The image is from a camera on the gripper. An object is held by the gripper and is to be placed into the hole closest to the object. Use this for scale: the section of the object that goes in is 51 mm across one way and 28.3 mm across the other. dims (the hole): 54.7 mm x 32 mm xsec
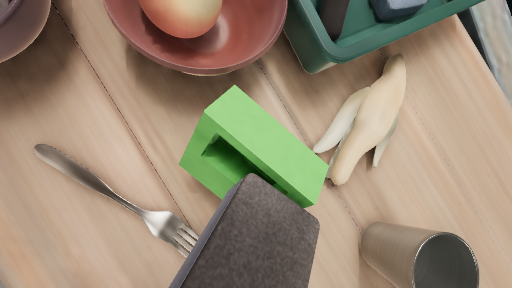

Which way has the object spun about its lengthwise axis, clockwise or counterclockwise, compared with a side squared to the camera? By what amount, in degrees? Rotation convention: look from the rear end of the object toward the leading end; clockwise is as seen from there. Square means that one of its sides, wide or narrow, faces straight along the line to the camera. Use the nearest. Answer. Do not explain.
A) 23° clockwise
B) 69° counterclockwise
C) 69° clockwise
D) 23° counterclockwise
A
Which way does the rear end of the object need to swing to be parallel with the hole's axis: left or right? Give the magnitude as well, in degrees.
4° left
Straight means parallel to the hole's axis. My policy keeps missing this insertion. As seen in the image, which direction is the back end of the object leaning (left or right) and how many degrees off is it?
Right, 4 degrees
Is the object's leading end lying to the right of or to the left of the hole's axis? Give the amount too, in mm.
26.4 mm right
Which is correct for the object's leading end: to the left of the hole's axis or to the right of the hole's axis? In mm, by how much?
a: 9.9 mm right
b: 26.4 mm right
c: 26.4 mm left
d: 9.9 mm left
b
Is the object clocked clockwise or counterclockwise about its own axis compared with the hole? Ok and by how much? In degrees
0°
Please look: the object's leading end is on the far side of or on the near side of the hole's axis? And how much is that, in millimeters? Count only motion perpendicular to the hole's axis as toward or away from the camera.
0.4 mm to the far side
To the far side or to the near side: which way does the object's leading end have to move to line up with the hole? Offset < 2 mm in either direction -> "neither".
neither
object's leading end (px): (274, 202)
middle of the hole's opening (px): (241, 172)
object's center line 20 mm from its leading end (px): (262, 232)
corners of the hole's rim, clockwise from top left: (215, 131), (289, 192), (262, 206), (200, 155)
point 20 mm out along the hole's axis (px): (223, 197)
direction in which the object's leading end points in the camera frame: [0.39, -0.64, 0.66]
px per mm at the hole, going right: 1.6
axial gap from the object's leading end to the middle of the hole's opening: 4.9 mm
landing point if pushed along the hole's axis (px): (277, 195)
